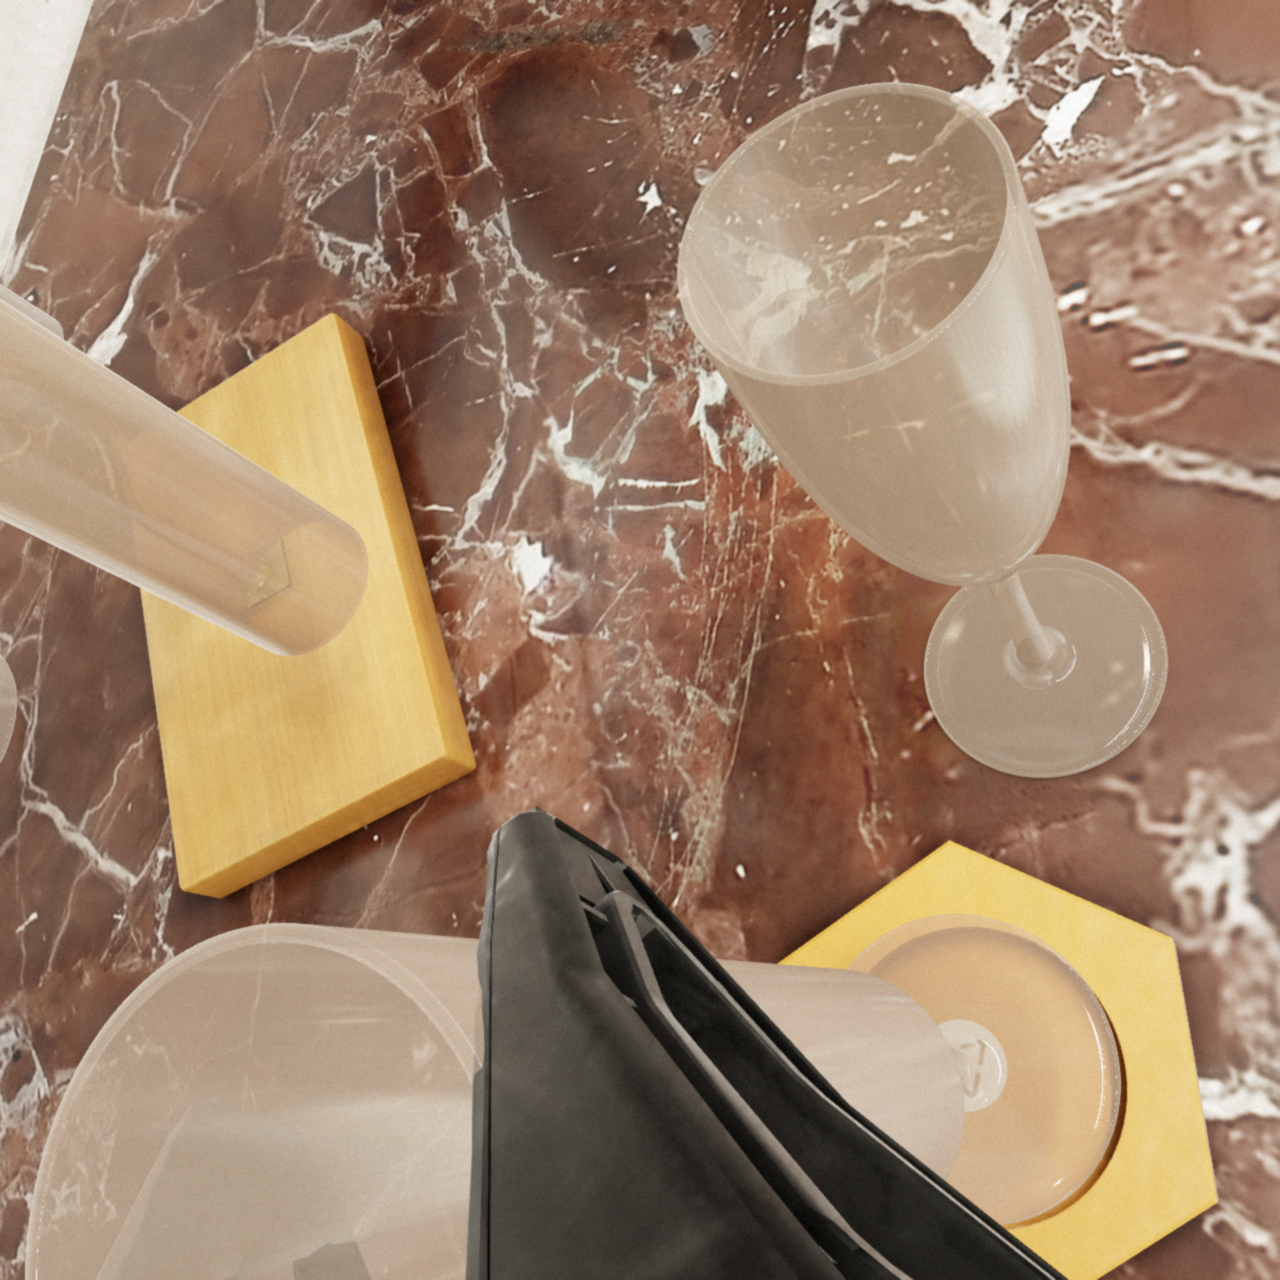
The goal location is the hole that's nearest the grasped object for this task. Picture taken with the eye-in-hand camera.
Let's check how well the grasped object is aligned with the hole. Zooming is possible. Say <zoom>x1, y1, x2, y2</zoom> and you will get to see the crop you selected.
<zoom>720, 720, 1280, 1280</zoom>
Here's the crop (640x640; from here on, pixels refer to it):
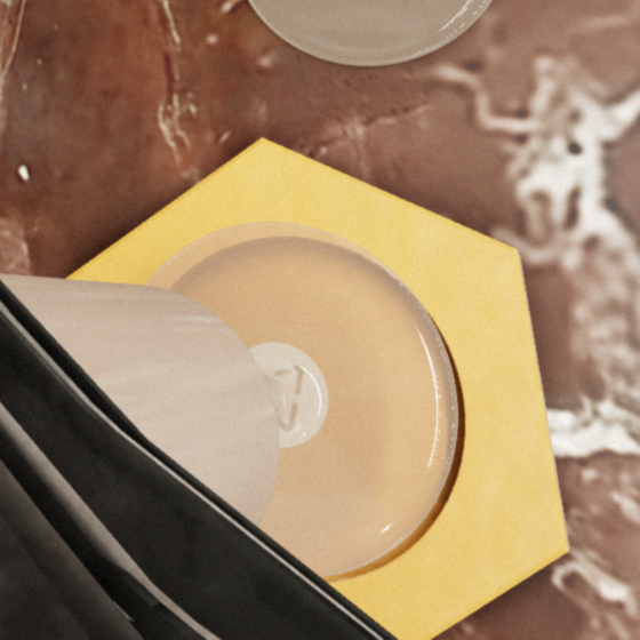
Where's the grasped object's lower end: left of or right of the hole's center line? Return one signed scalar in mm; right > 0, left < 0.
3
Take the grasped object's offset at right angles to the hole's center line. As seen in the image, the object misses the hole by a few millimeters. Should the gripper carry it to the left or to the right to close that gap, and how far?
To the left, 3 mm
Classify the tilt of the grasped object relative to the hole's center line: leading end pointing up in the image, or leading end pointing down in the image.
Up
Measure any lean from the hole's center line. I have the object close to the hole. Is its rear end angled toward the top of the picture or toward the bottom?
Bottom
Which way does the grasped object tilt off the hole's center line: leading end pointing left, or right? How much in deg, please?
Right, 1°
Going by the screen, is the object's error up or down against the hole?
The error is up on the screen.
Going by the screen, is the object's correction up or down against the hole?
The correction is down on the screen.
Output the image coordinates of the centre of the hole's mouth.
x=290, y=402
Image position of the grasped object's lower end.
x=278, y=393
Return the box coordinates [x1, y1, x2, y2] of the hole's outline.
[131, 236, 463, 583]
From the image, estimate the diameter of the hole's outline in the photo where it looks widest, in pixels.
356 px
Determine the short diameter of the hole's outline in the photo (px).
324 px
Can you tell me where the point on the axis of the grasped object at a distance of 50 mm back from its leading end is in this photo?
x=223, y=408
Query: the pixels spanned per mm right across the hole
4.5
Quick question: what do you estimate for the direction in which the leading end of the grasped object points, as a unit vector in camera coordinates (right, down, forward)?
[0.43, 0.25, 0.87]
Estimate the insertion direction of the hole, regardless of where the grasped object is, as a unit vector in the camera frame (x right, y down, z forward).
[0.42, 0.32, 0.85]
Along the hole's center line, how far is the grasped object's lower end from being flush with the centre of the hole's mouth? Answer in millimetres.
Can't tell exactly when looking along the axis: probably 16 to 52 mm. A look from the side would settle it.
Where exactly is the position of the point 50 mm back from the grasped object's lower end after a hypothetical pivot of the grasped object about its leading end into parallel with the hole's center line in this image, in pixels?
x=224, y=384
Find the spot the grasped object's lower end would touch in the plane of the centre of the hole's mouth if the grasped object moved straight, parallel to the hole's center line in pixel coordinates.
x=303, y=398
